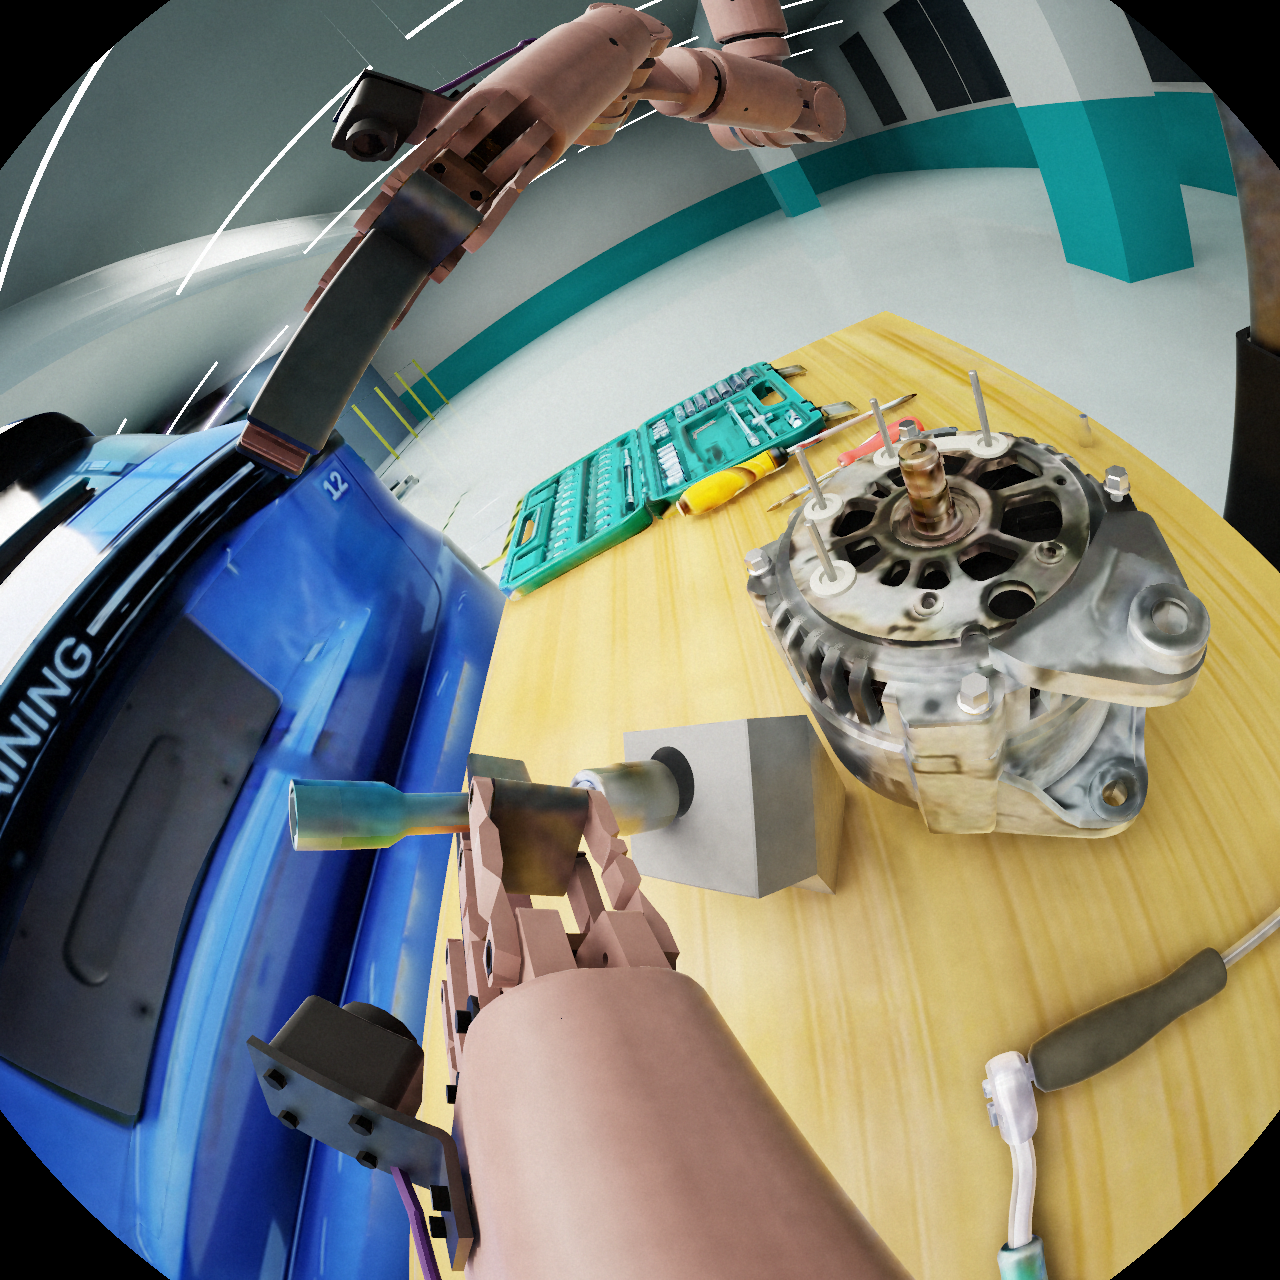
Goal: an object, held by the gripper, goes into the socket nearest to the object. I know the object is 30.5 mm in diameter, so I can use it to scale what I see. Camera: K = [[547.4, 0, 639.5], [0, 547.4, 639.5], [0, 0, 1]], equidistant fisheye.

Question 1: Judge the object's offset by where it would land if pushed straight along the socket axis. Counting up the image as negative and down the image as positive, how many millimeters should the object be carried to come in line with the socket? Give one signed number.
-4 mm
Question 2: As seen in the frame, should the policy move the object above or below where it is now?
Above
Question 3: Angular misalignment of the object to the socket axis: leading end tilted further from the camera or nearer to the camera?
Further
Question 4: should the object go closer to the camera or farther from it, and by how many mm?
closer to the camera, 6 mm
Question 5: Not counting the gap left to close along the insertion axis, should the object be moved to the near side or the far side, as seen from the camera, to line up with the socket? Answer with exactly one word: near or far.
near
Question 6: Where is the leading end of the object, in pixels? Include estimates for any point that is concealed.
[654, 794]
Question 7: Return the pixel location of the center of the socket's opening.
[669, 782]
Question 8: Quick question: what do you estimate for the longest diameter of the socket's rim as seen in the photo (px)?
73 px
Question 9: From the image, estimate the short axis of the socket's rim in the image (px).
47 px
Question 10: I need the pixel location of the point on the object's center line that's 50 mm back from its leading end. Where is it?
[556, 807]
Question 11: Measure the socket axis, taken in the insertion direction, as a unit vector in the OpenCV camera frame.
[0.79, 0.06, 0.60]
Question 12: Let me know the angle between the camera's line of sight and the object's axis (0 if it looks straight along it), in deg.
48 degrees
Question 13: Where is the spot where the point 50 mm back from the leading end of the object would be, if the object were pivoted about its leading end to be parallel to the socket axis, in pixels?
[551, 807]
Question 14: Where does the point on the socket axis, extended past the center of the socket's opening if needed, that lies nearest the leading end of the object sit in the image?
[662, 783]
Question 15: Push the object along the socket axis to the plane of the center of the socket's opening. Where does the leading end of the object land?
[661, 793]
